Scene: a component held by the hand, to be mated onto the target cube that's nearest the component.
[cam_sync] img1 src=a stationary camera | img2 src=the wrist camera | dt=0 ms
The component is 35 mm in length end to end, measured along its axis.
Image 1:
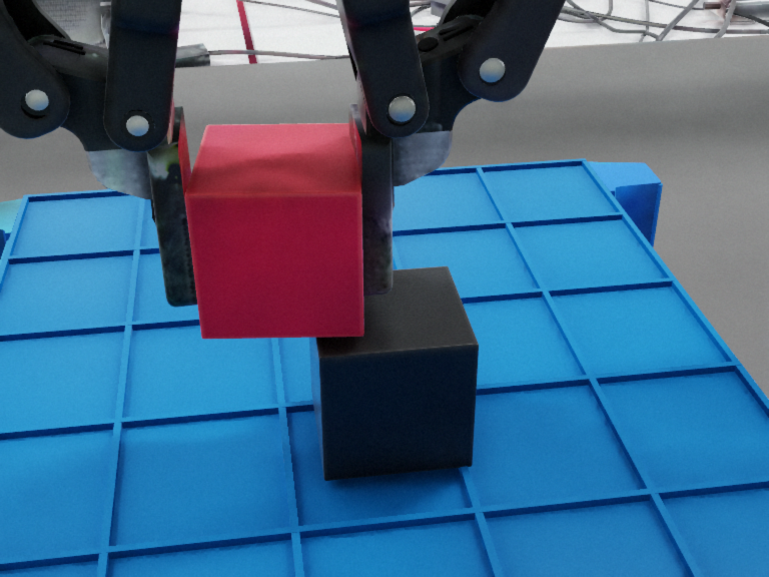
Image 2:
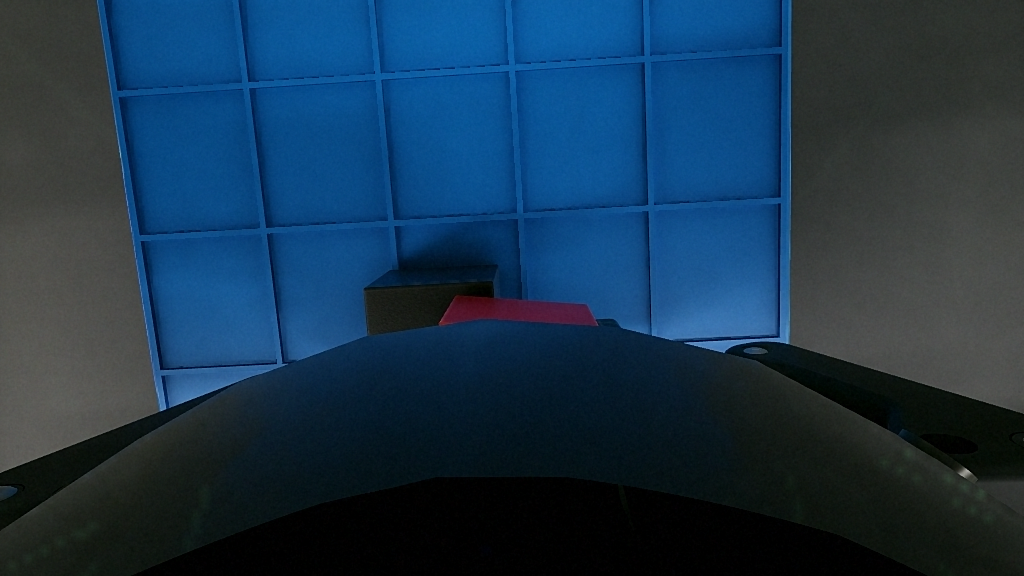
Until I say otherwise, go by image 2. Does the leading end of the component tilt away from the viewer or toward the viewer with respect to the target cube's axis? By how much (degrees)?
away, 1°

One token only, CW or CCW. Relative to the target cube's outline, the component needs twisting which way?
CCW

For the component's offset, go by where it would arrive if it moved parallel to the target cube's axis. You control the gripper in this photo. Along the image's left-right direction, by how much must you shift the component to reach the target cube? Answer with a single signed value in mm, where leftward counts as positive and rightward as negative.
+23.0 mm

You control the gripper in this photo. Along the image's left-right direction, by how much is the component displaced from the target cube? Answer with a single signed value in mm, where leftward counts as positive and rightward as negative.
-23.0 mm

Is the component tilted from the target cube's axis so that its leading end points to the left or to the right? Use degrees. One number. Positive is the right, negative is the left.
0
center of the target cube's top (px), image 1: (388, 308)
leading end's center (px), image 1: (287, 295)
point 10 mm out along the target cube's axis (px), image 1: (388, 270)
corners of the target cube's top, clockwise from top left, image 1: (305, 275), (448, 264), (480, 344), (318, 358)
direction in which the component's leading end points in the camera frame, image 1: [0.00, 0.85, 0.53]
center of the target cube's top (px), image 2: (432, 348)
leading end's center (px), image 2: (517, 363)
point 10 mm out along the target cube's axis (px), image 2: (427, 358)
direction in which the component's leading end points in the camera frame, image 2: [0.02, -0.15, 0.99]
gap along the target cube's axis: 2.6 mm
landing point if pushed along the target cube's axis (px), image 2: (517, 361)
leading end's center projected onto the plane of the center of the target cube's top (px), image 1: (288, 305)
